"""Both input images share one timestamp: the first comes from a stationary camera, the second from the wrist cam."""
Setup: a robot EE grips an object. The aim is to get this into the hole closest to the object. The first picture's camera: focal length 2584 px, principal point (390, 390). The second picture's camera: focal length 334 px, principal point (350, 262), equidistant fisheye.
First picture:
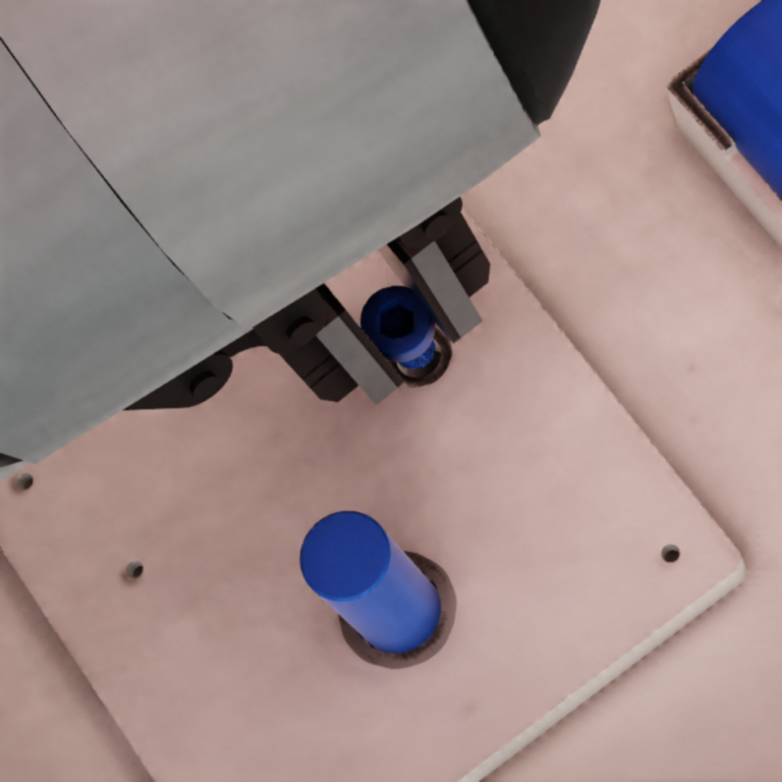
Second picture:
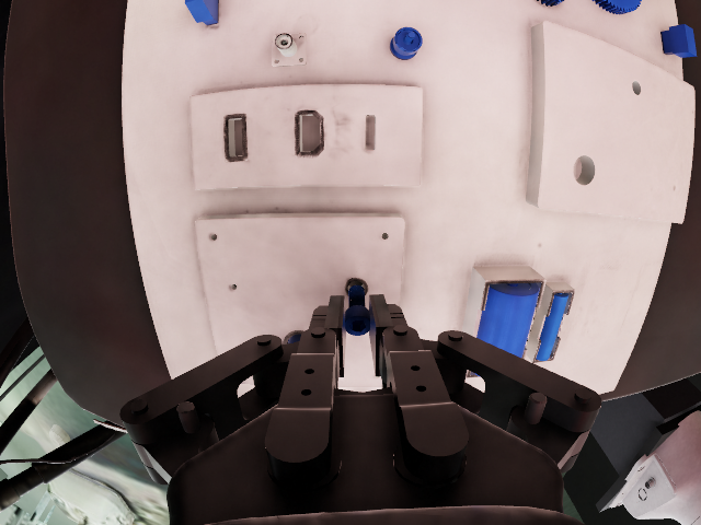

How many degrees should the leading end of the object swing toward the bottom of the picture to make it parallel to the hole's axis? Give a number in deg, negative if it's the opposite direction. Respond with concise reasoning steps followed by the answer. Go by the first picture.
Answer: Leading end at (413, 348)
20 mm back along its center line: (400, 328)
If it were straight, that would be at (389, 313)
The difference has a component of 15.4 px toward the bottom of the picture
At about 5.17 px/mm, that's 15.4 / 5.17 = 3.0 mm
Its rear end leans asin(3.0 / 20) = 9° that way, so its leading end points toward the top of the picture
So: +9

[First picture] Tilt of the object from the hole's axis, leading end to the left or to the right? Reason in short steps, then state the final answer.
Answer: Leading end at (413, 348)
20 mm back along its center line: (400, 328)
If it were straight, that would be at (389, 313)
The difference has a component of 10.3 px to the right
At about 5.37 px/mm, that's 10.3 / 5.37 = 1.9 mm
Its rear end leans asin(1.9 / 20) = 5° that way, so its leading end points to the left
So: Left

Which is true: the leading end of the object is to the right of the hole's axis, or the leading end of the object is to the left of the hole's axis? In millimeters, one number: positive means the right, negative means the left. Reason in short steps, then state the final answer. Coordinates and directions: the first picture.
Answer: Leading end at (413, 348), hole at (418, 355)
Gap along the axis ≈ 3.5 mm
Pushed straight in, it lands at (417, 354)
Its miss has a component of 0.7 px to the left
Scale that way ≈ 5.14 px/mm
Offset = 0.7 / 5.14 = 0.1 mm
So: -0.1
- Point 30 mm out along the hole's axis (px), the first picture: (382, 302)
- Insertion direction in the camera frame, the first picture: [0.22, 0.31, 0.92]
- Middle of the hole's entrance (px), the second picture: (356, 288)
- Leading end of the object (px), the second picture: (356, 290)
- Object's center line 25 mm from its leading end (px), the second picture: (357, 322)
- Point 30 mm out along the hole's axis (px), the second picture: (358, 316)
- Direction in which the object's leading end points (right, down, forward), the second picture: [-0.01, -0.51, 0.86]
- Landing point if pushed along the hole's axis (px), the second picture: (356, 287)
